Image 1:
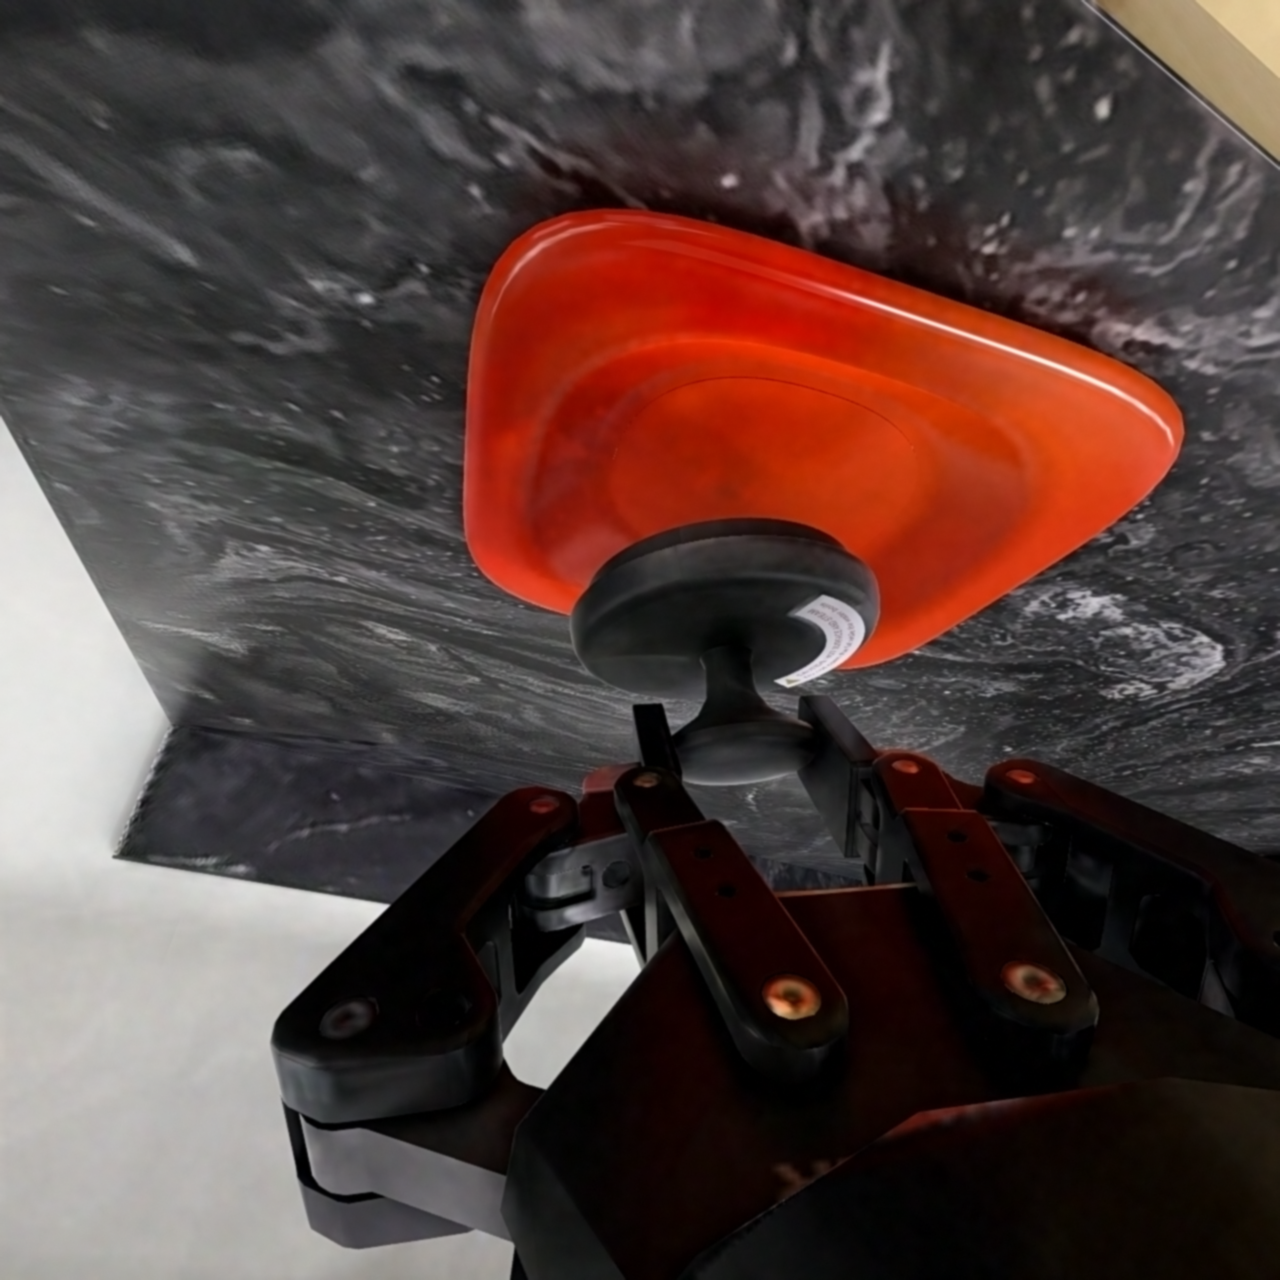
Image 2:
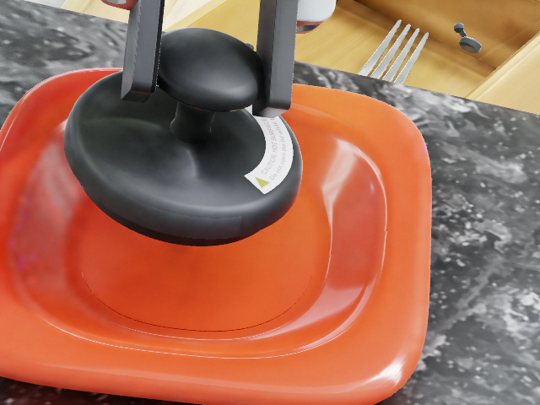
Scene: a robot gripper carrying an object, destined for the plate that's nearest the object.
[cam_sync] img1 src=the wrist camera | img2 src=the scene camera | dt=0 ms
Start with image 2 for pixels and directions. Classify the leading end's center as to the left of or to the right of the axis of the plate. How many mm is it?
left, 7 mm

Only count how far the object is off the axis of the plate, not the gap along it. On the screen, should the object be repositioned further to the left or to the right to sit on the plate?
It should be repositioned further to the right.

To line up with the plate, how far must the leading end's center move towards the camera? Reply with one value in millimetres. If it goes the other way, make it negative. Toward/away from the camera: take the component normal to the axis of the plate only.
-1

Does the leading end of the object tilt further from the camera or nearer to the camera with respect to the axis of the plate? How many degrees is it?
nearer, 1°

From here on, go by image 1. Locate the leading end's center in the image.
(718, 593)

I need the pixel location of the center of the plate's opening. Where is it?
(750, 537)

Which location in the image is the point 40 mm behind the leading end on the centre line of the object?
(738, 746)

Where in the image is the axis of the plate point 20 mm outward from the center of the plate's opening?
(745, 604)

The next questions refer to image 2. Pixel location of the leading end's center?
(179, 172)

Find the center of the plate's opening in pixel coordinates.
(200, 210)

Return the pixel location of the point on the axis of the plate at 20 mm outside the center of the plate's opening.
(200, 163)

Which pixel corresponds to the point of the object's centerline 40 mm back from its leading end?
(206, 71)

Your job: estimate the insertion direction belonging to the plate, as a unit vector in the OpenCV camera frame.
[-0.05, 0.73, 0.68]

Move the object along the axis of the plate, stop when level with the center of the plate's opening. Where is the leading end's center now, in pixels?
(179, 212)

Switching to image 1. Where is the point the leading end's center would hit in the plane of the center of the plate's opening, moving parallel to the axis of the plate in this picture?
(724, 535)

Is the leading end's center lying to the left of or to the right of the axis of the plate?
left

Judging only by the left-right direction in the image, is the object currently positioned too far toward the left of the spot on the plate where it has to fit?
Yes
